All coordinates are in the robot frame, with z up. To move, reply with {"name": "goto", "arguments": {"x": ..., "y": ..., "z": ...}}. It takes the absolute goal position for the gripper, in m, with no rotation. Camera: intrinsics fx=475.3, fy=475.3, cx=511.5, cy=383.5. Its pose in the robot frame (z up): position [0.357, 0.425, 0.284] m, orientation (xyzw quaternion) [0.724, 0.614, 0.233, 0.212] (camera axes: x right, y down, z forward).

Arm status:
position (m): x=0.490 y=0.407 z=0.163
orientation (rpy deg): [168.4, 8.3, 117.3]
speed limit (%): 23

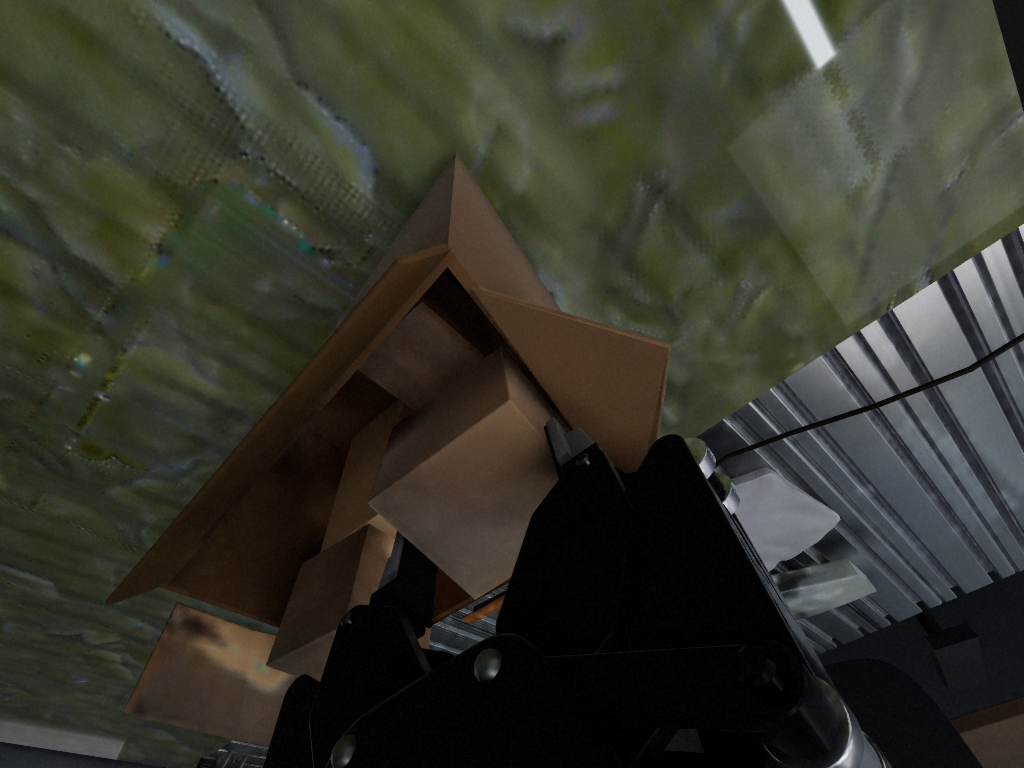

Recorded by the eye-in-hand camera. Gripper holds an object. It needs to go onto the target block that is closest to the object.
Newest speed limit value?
23%

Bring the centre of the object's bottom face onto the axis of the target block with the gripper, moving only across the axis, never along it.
{"name": "goto", "arguments": {"x": 0.490, "y": 0.373, "z": 0.163}}
